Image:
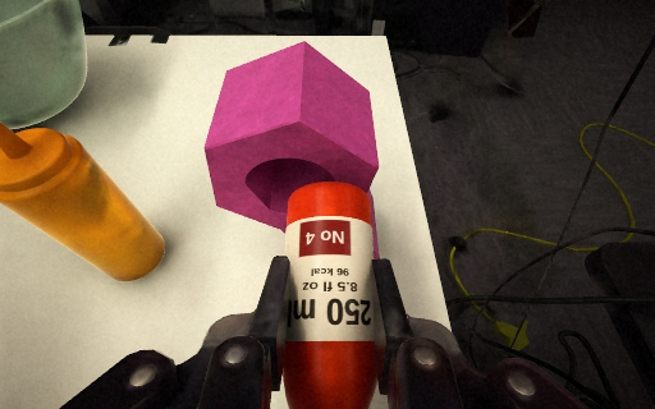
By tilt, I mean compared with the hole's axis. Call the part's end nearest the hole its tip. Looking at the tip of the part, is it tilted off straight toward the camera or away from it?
Toward

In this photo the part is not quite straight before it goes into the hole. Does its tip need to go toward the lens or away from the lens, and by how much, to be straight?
Away from the lens, 11°

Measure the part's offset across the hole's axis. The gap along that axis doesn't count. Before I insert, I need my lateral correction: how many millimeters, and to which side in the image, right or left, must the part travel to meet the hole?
15 mm, left

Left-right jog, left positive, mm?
15 mm
